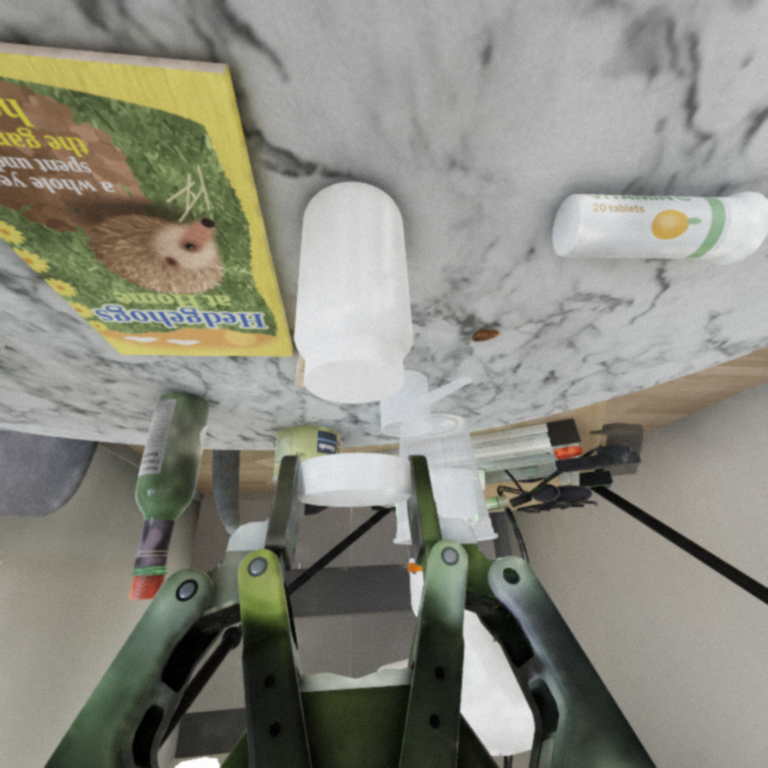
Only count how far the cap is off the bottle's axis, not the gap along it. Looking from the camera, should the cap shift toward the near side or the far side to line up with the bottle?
Near side
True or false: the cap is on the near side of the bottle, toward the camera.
False
